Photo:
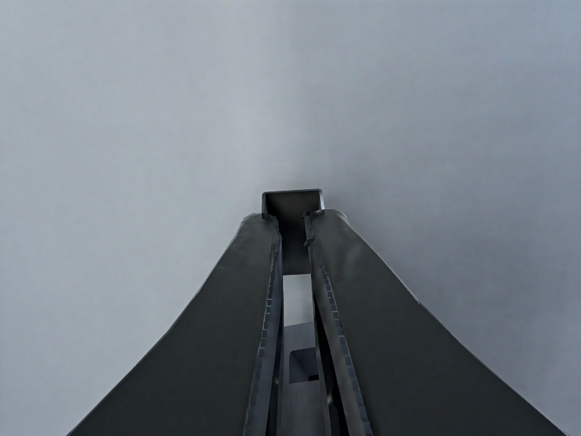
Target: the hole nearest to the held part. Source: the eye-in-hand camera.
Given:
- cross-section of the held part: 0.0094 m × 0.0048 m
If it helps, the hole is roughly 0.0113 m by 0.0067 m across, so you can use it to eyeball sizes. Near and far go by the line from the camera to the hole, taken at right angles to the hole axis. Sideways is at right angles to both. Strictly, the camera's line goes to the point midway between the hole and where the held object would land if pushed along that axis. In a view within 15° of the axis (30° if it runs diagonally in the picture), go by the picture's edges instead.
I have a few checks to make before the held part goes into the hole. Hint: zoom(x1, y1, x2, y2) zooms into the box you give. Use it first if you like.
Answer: zoom(120, 106, 450, 436)
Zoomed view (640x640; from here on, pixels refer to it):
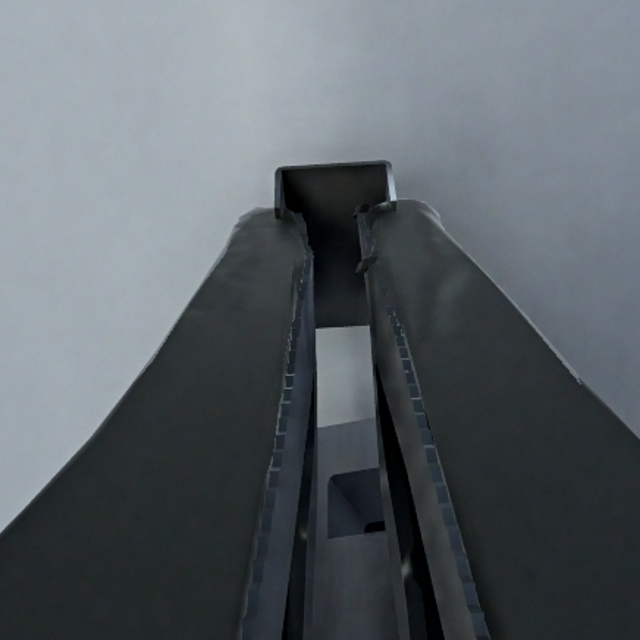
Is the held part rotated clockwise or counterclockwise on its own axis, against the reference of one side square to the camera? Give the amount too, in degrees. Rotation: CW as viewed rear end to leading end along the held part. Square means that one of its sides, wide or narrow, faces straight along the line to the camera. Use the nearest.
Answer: 1° clockwise
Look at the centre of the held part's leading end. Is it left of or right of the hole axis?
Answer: right
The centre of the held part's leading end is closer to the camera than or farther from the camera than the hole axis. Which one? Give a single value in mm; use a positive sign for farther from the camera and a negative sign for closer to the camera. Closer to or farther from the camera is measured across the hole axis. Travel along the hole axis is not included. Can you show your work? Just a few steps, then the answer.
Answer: Leading end at (345, 343), hole at (380, 498)
Gap along the axis ≈ 14.1 mm
Pushed straight in, it lands at (386, 415)
Its miss has a component of 65.4 px farther from the camera
Scale that way ≈ 8.42 px/mm
Offset = 65.4 / 8.42 = 7.8 mm
Answer: 7.8
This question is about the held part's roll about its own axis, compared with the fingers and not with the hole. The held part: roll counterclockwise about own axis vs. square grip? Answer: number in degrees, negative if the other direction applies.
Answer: 0
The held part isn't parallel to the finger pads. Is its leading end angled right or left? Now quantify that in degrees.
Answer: 1° right
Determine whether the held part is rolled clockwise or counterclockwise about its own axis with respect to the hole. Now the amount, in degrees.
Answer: 2° counterclockwise
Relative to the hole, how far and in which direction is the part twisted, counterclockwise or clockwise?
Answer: It's twisted 2° counterclockwise.
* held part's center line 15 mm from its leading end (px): (337, 236)
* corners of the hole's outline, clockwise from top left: (327, 475), (431, 458), (438, 522), (327, 539)
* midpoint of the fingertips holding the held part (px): (339, 253)
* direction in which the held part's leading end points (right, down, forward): [0.05, 0.71, 0.70]
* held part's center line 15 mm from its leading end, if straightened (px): (288, 244)
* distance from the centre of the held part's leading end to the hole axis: 9.3 mm
